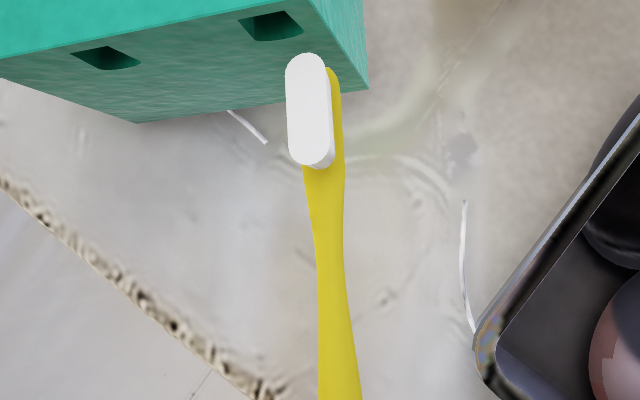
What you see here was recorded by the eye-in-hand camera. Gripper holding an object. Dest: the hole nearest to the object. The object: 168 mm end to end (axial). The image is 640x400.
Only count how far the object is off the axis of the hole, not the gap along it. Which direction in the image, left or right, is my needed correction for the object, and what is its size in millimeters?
Left, 10 mm
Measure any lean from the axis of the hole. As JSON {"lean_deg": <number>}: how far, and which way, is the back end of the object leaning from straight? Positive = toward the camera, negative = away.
{"lean_deg": 7}
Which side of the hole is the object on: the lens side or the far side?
the far side
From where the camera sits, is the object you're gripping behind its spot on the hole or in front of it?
Behind
